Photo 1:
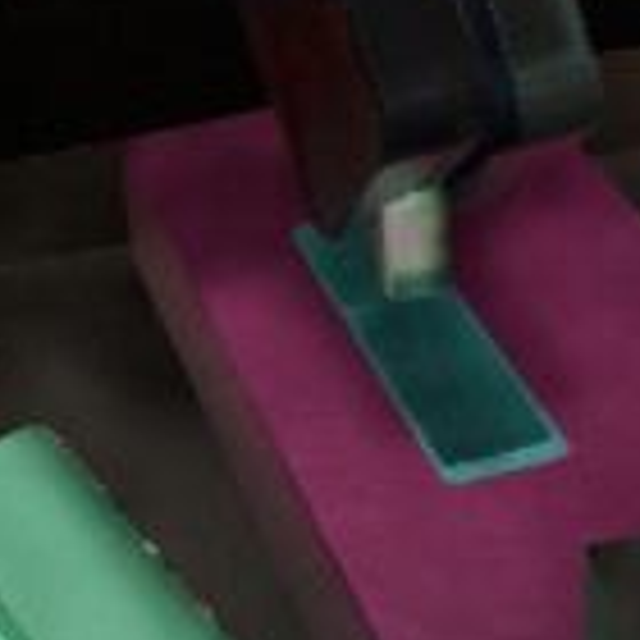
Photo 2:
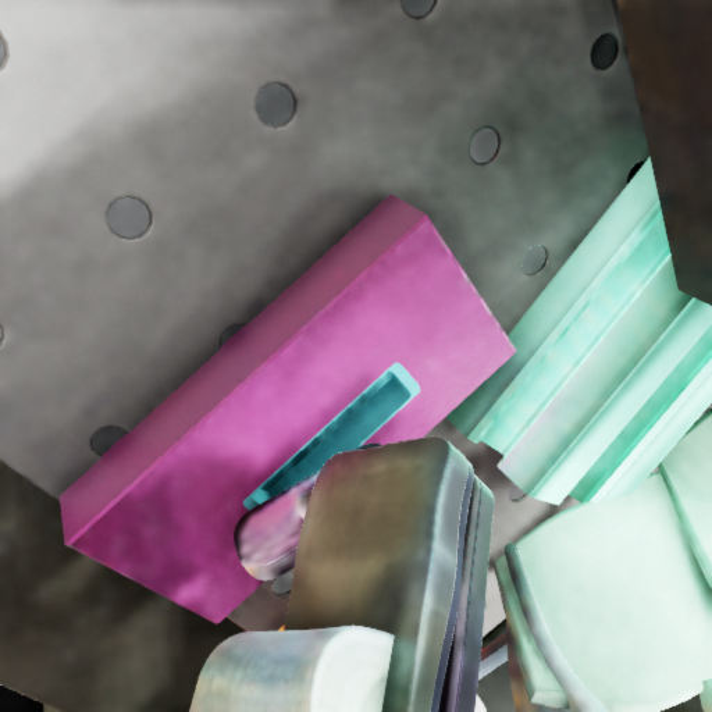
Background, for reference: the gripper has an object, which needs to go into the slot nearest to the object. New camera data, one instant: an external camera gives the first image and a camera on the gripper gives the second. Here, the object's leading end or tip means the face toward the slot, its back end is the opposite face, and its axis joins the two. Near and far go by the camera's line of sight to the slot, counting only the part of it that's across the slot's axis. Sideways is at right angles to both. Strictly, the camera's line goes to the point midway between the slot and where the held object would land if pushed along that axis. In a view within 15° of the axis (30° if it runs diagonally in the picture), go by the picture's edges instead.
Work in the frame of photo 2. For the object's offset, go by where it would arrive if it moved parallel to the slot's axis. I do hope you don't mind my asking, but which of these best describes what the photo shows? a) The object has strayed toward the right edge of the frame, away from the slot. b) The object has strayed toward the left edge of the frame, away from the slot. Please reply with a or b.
b
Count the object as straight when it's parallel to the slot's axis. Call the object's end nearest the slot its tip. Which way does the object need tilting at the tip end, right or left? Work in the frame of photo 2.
Left
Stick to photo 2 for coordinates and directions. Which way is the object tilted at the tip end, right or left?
Right
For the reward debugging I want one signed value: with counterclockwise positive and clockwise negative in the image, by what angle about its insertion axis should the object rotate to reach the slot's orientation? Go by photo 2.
12°
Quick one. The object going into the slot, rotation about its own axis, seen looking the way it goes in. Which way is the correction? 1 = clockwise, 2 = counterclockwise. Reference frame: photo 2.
2
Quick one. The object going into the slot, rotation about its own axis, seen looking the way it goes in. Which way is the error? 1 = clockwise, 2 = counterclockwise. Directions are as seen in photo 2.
1
